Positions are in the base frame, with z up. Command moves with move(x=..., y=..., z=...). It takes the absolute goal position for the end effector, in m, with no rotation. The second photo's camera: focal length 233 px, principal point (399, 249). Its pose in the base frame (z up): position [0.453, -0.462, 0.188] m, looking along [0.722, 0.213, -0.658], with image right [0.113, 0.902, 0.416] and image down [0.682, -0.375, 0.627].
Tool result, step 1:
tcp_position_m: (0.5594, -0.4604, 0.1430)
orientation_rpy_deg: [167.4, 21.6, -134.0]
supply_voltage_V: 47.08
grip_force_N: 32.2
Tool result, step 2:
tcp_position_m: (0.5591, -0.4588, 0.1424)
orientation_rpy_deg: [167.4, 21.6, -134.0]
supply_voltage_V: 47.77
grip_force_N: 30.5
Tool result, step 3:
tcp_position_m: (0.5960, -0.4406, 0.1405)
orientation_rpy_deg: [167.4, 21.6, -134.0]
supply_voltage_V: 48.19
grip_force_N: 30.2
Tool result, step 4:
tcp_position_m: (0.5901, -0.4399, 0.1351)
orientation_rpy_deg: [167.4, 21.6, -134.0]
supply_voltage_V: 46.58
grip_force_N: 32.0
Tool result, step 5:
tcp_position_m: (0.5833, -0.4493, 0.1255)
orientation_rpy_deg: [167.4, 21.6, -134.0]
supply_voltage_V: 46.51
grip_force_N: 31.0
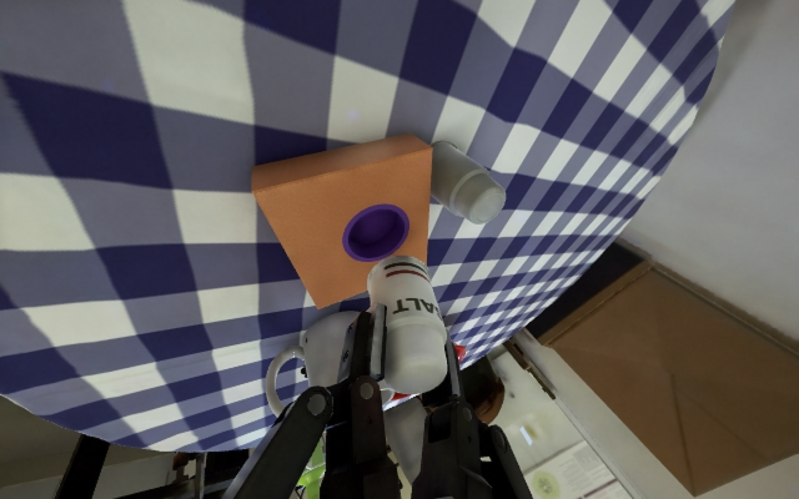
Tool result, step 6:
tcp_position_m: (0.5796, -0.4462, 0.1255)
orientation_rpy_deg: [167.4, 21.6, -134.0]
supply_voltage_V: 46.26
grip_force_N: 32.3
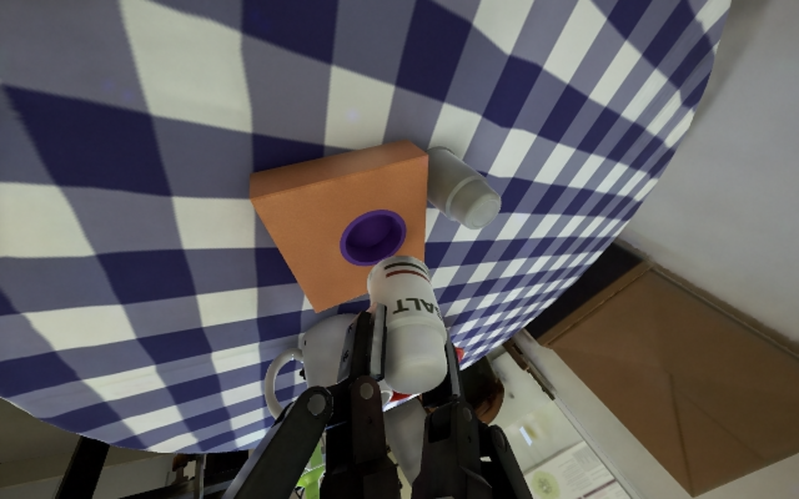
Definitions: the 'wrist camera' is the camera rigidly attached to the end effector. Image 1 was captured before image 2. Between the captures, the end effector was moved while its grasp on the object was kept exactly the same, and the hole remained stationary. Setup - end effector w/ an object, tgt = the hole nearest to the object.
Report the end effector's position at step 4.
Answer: (0.5901, -0.4399, 0.1351)
